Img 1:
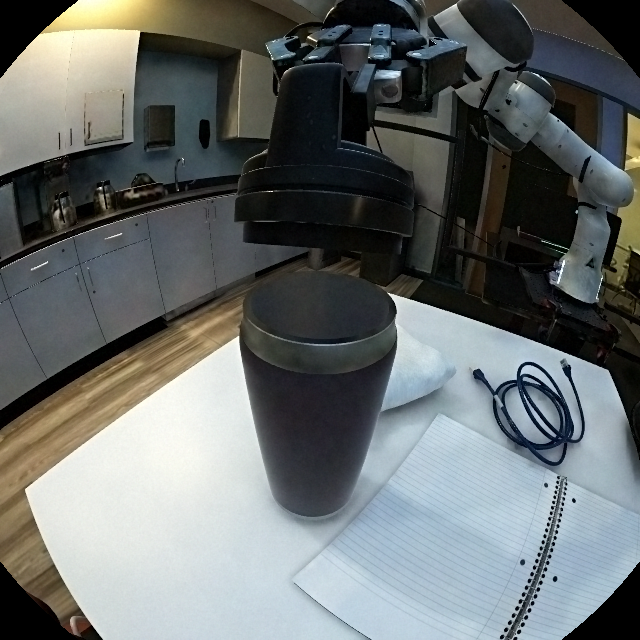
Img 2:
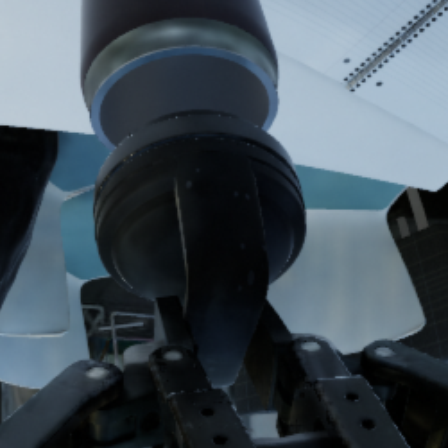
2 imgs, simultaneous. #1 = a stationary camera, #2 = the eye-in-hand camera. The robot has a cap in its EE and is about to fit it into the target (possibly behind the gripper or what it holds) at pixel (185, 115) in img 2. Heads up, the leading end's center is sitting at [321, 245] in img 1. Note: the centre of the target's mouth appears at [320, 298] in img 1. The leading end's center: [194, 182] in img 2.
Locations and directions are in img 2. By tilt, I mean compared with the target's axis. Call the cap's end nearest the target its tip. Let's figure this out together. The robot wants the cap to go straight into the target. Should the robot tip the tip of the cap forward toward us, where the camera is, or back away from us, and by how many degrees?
Forward toward us, 14 degrees.
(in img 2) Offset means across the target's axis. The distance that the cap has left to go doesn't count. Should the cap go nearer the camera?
Yes
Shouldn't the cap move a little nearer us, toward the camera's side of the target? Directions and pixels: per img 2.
Yes
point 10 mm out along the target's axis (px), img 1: [320, 280]
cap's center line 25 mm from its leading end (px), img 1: [326, 189]
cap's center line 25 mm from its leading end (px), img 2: [201, 230]
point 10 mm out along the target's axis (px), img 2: [187, 134]
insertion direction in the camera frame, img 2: [-0.03, -0.91, 0.41]
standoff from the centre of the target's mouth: 29.6 mm
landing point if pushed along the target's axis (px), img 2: [187, 123]
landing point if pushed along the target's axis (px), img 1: [319, 303]
